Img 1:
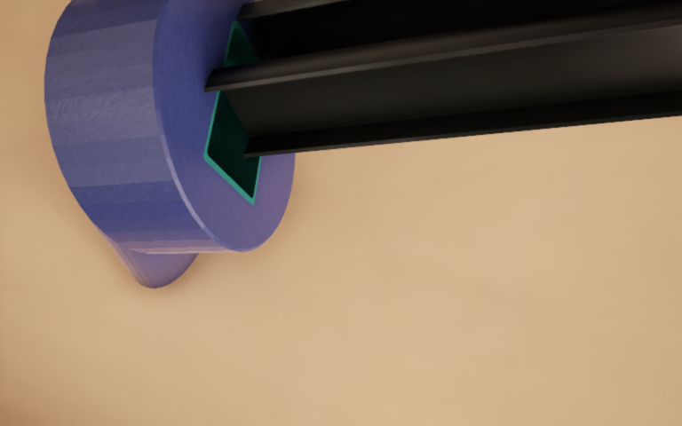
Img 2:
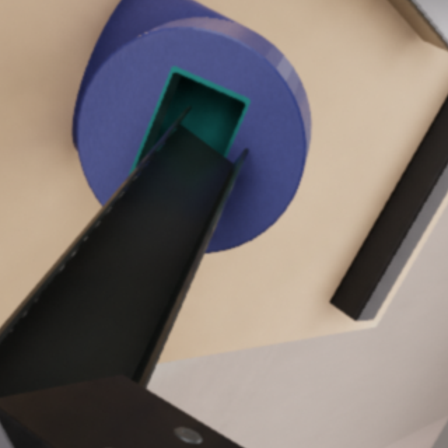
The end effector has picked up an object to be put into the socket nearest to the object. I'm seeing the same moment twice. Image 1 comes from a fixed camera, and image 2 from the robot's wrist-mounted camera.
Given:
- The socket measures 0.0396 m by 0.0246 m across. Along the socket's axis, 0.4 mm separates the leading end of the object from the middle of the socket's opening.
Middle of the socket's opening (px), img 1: x=243, y=112
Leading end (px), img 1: x=245, y=77
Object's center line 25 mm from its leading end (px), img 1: x=333, y=64
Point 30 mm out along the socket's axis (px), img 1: x=351, y=100
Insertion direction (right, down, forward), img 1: [-0.96, 0.04, 0.29]
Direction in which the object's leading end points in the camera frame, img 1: [-0.95, 0.05, 0.31]
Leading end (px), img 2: x=184, y=172
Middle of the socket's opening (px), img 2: x=186, y=142
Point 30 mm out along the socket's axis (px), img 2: x=165, y=168
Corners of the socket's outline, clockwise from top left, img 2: x=173, y=71, x=246, y=103, x=198, y=213, x=129, y=180
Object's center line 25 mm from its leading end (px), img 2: x=168, y=197
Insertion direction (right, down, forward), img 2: [0.29, -0.16, 0.94]
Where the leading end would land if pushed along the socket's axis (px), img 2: x=184, y=172
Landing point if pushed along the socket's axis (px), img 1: x=243, y=77
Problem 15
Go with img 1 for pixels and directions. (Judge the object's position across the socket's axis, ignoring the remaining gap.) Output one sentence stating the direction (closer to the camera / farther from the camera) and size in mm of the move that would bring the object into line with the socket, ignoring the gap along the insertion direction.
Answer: Move it 3.4 mm closer to the camera.
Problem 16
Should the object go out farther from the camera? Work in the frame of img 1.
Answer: No
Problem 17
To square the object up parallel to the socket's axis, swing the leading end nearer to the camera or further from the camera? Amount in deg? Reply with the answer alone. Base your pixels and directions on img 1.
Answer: 0.7° nearer
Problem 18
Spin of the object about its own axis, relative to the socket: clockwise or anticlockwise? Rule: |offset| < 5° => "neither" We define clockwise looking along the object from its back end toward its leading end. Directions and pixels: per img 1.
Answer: Clockwise
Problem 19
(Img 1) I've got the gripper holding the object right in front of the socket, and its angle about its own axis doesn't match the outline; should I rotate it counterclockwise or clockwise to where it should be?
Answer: Rotate it 13.5° counterclockwise.
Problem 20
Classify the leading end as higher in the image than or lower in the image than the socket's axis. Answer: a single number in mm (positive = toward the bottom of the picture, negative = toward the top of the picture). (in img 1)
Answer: -9.1
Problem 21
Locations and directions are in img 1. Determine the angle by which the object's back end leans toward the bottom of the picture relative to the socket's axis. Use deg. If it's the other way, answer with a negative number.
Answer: -0.8
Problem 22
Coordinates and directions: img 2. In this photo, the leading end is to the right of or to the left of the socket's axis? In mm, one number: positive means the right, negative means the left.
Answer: -0.3
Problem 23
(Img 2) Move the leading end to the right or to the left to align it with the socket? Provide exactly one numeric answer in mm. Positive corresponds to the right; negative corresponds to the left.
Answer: 0.3
